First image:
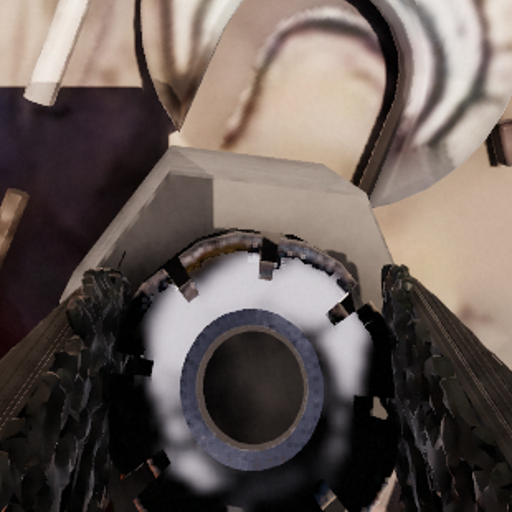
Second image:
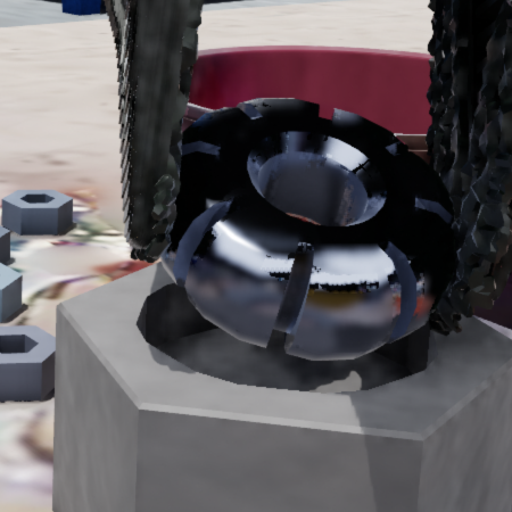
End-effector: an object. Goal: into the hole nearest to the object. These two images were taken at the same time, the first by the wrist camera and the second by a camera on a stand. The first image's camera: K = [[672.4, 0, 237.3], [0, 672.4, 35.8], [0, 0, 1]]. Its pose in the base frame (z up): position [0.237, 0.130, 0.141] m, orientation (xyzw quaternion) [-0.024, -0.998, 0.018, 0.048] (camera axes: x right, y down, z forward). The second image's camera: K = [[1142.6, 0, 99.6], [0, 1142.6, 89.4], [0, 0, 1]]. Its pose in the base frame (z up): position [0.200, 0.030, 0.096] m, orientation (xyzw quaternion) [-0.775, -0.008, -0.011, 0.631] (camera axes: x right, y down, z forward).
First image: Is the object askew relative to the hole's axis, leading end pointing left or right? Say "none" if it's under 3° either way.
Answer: none
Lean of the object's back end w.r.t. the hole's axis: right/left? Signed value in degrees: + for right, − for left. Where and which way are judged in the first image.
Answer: -1
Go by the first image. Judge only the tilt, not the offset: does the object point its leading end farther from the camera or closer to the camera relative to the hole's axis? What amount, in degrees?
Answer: 26° farther
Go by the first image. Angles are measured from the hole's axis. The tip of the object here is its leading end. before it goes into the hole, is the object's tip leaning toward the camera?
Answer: no
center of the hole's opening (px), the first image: (247, 357)
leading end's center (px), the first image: (253, 385)
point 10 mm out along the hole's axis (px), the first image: (254, 387)
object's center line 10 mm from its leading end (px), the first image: (252, 385)
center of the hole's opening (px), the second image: (284, 324)
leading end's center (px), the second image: (289, 260)
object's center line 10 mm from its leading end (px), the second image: (306, 207)
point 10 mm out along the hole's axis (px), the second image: (289, 255)
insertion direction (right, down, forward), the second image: [-0.03, 0.98, 0.20]
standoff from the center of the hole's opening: 9 mm
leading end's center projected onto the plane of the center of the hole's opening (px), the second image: (285, 323)
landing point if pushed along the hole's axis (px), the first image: (246, 358)
